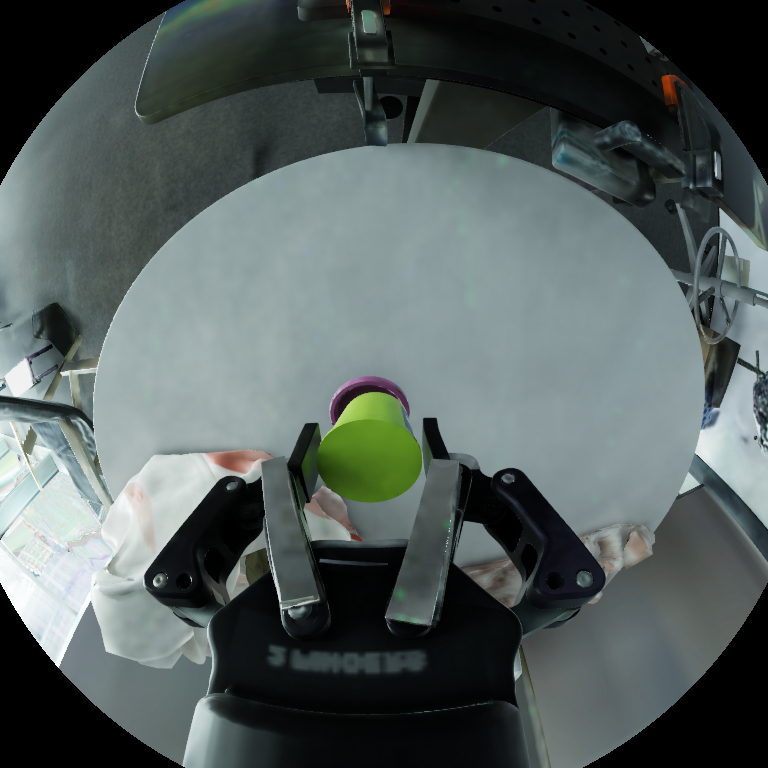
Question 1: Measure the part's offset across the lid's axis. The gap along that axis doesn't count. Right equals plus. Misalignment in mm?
3.8 mm
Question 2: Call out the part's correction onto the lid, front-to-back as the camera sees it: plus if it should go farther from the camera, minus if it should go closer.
+4.3 mm
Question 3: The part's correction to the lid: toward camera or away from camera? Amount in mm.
Away from camera, 4.3 mm.
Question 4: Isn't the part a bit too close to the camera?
Yes
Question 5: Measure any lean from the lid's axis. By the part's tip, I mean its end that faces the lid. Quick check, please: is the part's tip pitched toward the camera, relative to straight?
No
